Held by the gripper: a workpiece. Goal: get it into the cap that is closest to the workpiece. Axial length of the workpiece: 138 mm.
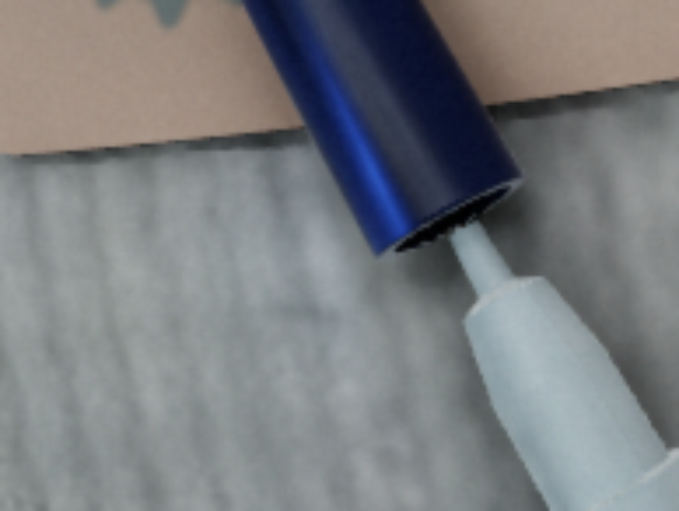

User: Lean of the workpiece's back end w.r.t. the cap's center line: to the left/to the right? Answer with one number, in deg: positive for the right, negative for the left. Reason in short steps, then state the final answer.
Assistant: Leading end at x=463, y=229
20 mm back along its center line: x=576, y=425
If it were straight, that would be at x=577, y=425
The difference has a component of 0.7 px to the left
At about 11.68 px/mm, that's 0.7 / 11.68 = 0.1 mm
Its back end leans asin(0.1 / 20) = 0° that way
So: 0
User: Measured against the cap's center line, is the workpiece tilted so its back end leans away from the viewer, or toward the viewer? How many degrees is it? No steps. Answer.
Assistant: 0 degrees
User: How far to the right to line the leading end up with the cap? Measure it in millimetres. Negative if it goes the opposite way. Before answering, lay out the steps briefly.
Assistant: Leading end at x=463, y=229, cap at x=452, y=220
Gap along the axis ≈ 0.9 mm
Pushed straight in, it lands at x=458, y=220
Its miss has a component of 5.5 px to the right
Scale that way ≈ 11.5 px/mm
Offset = 5.5 / 11.5 = 0.5 mm
So: -0.5
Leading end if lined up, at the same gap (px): x=457, y=229
